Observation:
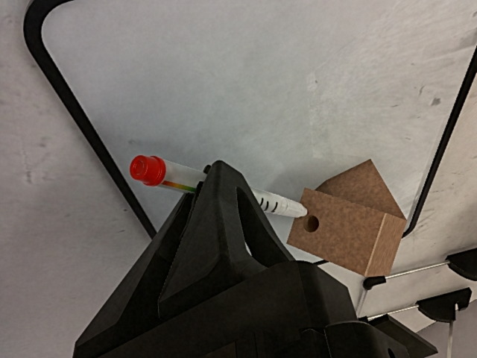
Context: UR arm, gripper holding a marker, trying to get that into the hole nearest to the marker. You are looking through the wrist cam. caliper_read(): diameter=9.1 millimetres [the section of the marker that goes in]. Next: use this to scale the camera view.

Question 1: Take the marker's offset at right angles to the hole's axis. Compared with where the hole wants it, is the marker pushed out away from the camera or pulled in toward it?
Pushed out
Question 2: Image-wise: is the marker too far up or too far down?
Too far up
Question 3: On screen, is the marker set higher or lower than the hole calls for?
higher
